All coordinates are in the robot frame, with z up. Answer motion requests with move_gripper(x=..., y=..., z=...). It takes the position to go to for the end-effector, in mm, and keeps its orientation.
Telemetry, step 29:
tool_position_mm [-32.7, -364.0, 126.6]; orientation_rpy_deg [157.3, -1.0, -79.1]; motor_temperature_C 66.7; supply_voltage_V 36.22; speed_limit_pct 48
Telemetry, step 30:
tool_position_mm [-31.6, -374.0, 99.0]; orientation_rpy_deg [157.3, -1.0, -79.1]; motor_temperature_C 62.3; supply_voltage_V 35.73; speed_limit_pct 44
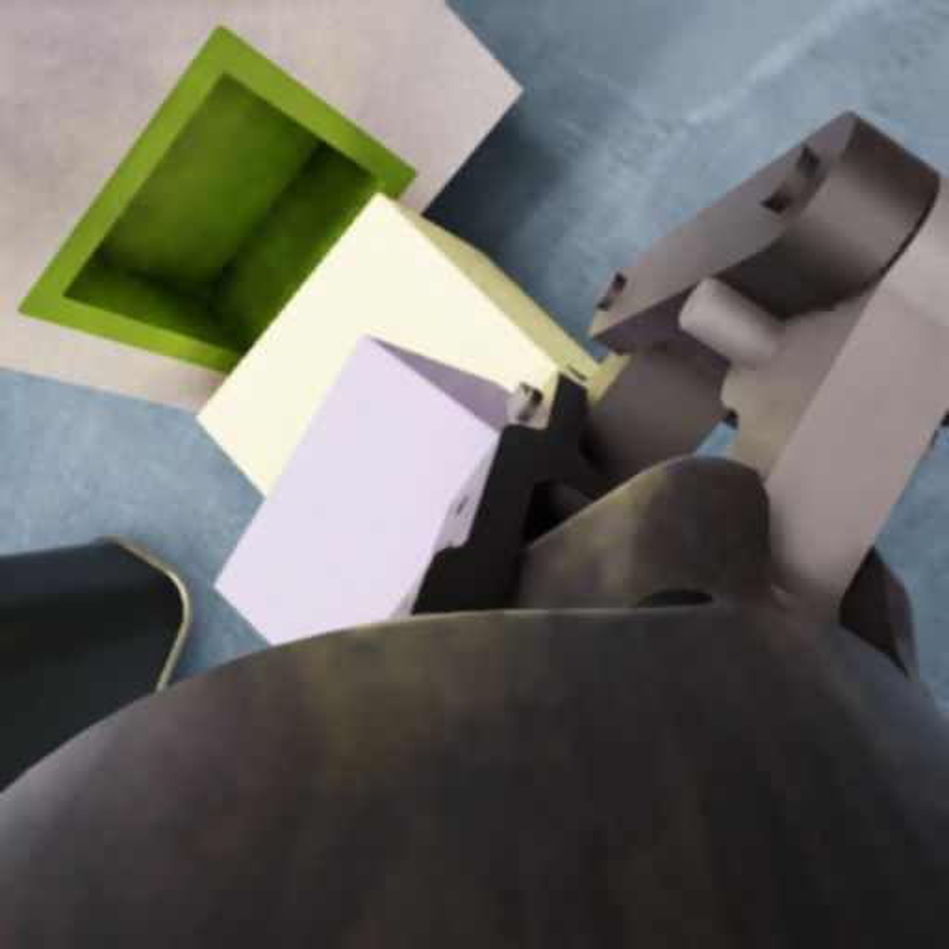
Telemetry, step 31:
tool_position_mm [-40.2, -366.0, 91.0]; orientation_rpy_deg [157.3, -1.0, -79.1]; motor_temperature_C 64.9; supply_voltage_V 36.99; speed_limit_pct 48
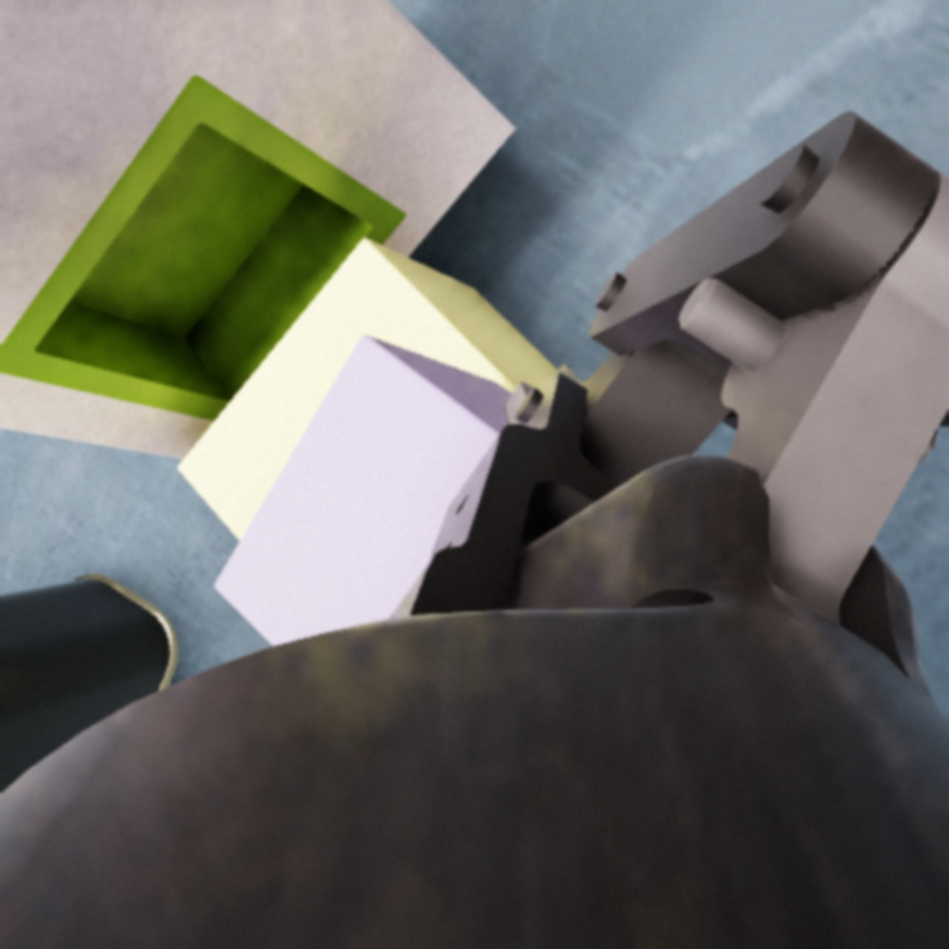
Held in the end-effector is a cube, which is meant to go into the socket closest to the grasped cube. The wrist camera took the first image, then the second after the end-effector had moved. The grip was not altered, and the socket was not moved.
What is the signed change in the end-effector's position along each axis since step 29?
[-7.5, -2.0, -35.6]
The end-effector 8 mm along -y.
move_gripper(x=-40.2, y=-374.0, z=91.0)
